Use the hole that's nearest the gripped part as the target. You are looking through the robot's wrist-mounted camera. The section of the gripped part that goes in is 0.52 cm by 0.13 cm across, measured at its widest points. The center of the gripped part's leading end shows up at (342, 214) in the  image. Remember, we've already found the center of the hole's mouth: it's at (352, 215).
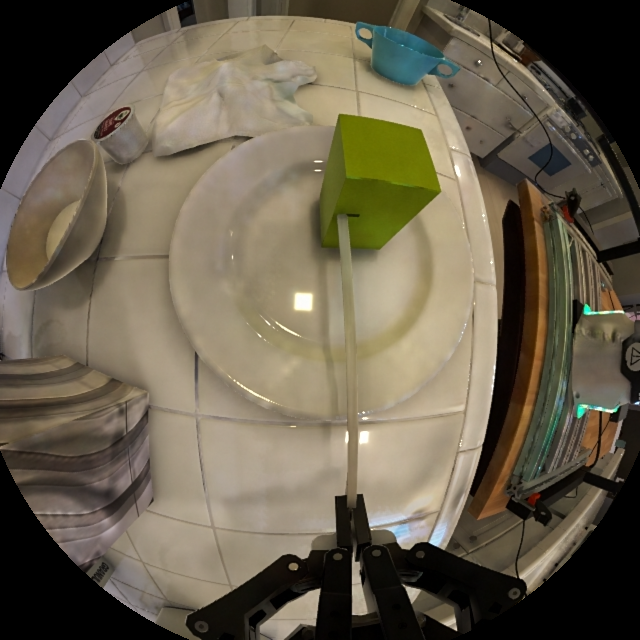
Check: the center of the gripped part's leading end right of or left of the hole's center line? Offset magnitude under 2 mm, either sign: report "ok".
left

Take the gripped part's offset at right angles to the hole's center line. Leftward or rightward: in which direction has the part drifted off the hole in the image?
Leftward

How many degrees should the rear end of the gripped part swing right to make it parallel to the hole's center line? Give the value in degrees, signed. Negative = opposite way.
0

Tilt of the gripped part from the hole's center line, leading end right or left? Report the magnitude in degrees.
0°

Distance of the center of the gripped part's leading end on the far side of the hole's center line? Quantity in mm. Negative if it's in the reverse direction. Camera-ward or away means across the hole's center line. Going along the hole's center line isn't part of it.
-3.7

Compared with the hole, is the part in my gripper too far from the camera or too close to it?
It's too close to the camera.

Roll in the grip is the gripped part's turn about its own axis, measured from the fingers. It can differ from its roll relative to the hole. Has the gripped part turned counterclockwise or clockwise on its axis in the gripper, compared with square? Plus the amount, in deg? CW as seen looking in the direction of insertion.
Unclear from this view: probably between 11° clockwise and 32° counterclockwise. A closer look or another angle would help.

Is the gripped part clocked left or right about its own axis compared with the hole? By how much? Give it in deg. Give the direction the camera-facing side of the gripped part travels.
Unclear from this view: somewhere between 49° left and 6° left. I'd look again from closer, or from another side.

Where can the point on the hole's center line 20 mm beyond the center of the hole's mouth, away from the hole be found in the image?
(355, 253)

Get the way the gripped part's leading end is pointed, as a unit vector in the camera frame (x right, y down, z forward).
[-0.04, -1.00, 0.04]

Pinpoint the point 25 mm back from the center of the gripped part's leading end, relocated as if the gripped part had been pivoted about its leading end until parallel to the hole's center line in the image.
(345, 264)

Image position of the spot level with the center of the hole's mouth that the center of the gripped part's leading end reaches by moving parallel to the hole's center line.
(341, 212)

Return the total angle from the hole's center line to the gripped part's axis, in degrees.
1
